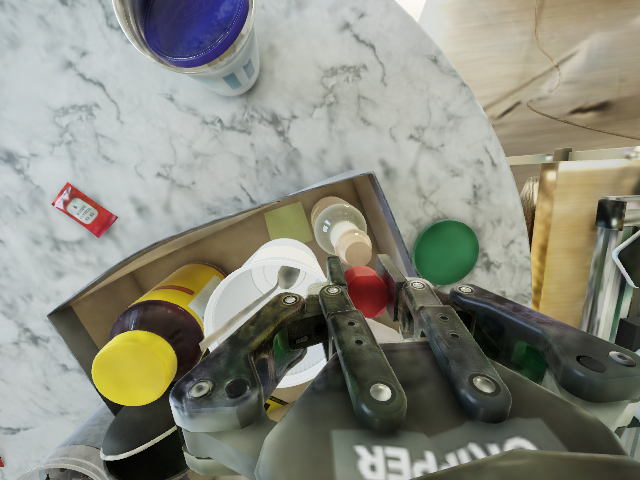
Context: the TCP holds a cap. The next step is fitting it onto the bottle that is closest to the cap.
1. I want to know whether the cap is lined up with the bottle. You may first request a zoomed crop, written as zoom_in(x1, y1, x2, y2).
zoom_in(300, 220, 400, 320)
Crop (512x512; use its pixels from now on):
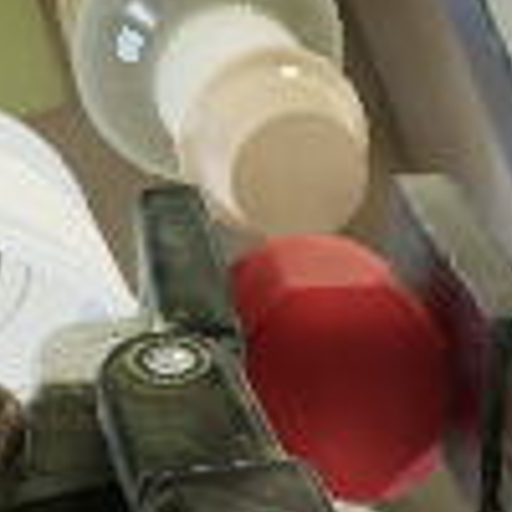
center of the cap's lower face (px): (305, 337)
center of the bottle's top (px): (299, 177)
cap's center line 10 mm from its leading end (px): (324, 375)
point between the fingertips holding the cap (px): (287, 256)
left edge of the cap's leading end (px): (195, 339)
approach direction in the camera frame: [-0.07, -0.22, 0.97]
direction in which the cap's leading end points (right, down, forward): [-0.06, -0.23, 0.97]
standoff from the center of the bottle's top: 28.6 mm
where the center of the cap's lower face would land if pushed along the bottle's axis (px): (260, 253)
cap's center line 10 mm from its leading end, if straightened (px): (325, 374)

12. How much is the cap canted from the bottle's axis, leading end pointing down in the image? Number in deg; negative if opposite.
-1

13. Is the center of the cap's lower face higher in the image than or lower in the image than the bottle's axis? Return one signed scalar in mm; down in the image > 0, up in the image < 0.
10.0

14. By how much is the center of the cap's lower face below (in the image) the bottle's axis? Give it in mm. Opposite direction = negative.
10.0
